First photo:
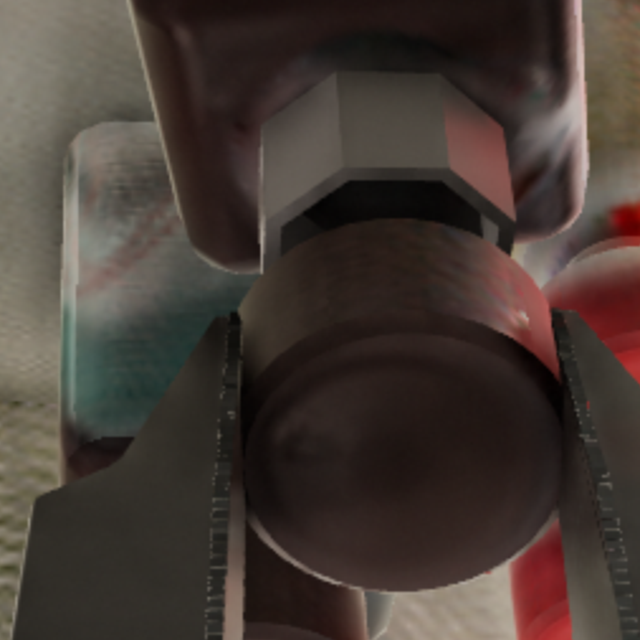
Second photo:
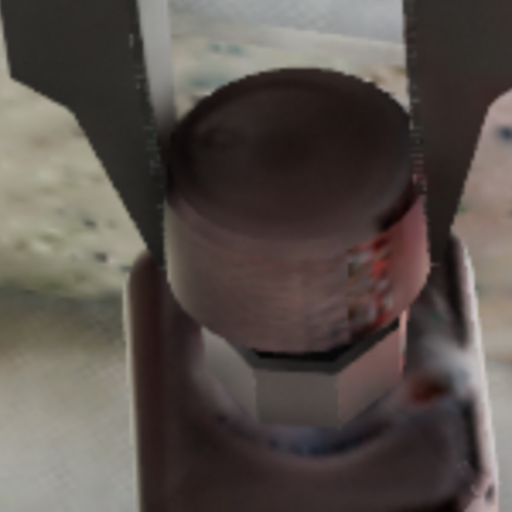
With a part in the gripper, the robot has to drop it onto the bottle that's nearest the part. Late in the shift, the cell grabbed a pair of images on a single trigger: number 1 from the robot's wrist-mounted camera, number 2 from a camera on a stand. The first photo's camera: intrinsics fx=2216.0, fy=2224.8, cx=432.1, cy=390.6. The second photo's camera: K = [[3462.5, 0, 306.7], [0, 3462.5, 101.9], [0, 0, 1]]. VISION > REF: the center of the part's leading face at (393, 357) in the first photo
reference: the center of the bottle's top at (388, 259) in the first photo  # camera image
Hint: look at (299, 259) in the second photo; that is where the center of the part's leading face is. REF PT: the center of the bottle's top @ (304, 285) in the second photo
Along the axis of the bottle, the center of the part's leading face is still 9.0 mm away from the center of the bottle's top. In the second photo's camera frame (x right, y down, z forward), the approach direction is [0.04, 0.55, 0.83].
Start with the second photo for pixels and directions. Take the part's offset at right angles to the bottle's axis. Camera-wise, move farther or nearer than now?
Farther

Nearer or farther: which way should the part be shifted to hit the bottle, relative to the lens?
Farther

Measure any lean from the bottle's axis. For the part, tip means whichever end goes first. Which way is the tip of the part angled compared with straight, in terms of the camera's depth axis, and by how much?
Toward the camera, 14°

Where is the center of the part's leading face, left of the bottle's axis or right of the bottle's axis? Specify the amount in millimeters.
left, 0.3 mm

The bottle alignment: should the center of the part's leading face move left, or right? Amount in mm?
right, 0.3 mm

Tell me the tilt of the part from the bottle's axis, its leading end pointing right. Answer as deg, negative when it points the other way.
0
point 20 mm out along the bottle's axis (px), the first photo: (404, 442)
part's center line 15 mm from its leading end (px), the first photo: (401, 467)
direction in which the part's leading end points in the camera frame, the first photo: [-0.06, -0.58, 0.81]
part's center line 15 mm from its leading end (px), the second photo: (291, 153)
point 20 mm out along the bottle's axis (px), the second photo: (296, 184)
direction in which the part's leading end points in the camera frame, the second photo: [0.05, 0.73, 0.68]
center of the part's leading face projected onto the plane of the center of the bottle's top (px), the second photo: (302, 303)
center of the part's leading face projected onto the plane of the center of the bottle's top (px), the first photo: (386, 277)

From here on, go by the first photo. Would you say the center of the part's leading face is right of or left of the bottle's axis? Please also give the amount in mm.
left, 0.3 mm

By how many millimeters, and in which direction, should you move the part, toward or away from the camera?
2.2 mm toward the camera

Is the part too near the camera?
No
